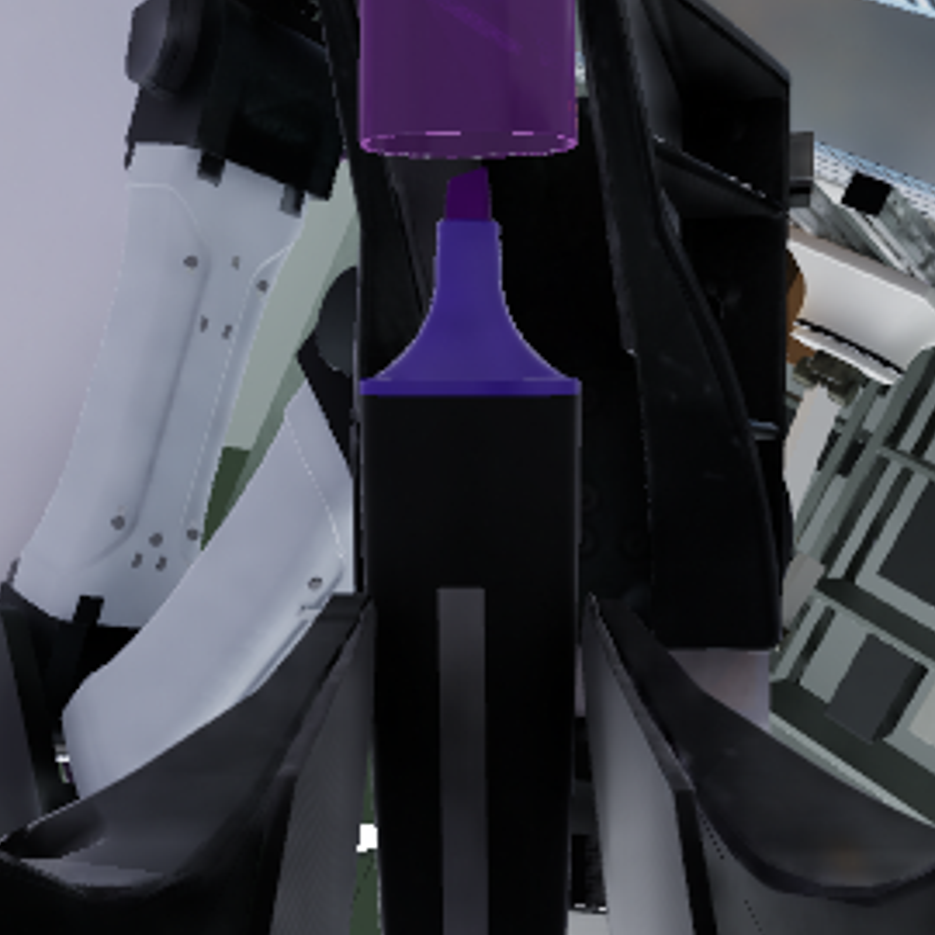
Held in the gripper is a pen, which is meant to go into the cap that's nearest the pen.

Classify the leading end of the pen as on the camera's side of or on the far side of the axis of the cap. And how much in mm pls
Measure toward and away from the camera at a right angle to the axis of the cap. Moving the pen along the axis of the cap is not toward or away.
Hard to tell from this view: probably between 9.0 mm to the camera's side and 1.0 mm to the far side. A closer look or another angle would help.
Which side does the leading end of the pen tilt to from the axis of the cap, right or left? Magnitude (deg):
0 degrees
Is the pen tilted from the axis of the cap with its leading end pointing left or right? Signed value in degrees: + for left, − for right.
0
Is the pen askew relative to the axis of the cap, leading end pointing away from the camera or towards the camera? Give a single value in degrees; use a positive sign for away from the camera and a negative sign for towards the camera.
-1
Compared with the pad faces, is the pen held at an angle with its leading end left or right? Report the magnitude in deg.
1 degree left
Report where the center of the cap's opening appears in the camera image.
[468, 145]
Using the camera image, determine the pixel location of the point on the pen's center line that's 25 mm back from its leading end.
[470, 371]
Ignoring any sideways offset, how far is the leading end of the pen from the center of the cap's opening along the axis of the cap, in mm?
3.0 mm
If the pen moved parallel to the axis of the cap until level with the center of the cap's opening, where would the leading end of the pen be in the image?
[468, 142]
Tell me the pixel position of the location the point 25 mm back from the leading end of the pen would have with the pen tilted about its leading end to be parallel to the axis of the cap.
[470, 371]
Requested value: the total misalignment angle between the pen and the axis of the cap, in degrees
1
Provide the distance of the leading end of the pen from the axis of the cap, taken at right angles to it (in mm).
1.5
